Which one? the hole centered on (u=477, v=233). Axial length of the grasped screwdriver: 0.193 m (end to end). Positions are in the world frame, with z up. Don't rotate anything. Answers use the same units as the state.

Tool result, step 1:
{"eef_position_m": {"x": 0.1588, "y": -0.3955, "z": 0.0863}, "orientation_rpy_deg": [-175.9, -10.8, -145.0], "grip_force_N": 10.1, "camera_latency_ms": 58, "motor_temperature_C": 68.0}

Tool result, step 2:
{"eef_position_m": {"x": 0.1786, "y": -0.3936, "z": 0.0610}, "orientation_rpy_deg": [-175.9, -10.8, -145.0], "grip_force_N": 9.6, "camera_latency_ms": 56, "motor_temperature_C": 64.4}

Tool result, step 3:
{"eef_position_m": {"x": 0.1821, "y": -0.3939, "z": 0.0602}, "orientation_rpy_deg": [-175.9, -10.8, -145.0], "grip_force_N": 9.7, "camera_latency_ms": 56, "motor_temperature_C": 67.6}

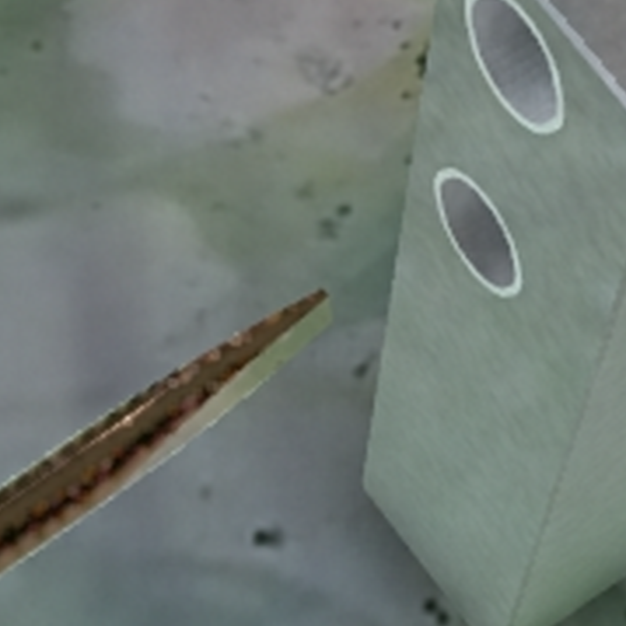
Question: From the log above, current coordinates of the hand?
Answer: {"x": 0.1821, "y": -0.3939, "z": 0.0602}
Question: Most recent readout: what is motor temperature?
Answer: 67.6 C
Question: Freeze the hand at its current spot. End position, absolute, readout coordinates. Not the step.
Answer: {"x": 0.1821, "y": -0.3939, "z": 0.0602}
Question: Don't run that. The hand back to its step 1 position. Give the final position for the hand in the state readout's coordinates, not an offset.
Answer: {"x": 0.1588, "y": -0.3955, "z": 0.0863}
